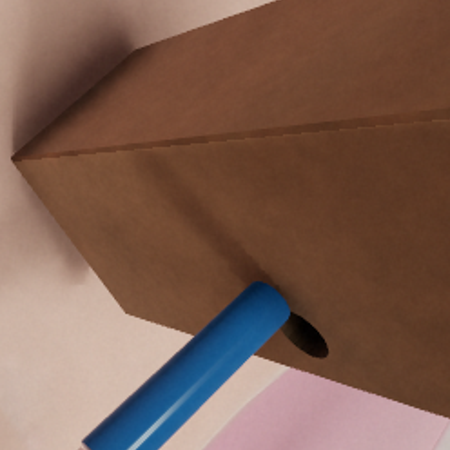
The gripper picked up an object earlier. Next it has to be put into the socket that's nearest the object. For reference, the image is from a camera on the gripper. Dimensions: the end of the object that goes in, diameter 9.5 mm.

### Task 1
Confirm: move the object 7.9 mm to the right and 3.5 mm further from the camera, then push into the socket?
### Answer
Yes. It's already straight, so go ahead.
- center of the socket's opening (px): (301, 334)
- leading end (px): (272, 298)
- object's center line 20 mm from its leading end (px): (191, 376)
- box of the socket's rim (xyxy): [275, 309, 328, 358]
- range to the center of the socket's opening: 13.3 cm
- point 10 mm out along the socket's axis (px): (263, 373)
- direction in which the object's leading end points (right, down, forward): [0.72, -0.67, 0.18]

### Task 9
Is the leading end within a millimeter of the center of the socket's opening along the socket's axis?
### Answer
yes
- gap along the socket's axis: 0.2 mm
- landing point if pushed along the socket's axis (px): (273, 297)
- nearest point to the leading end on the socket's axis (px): (301, 335)
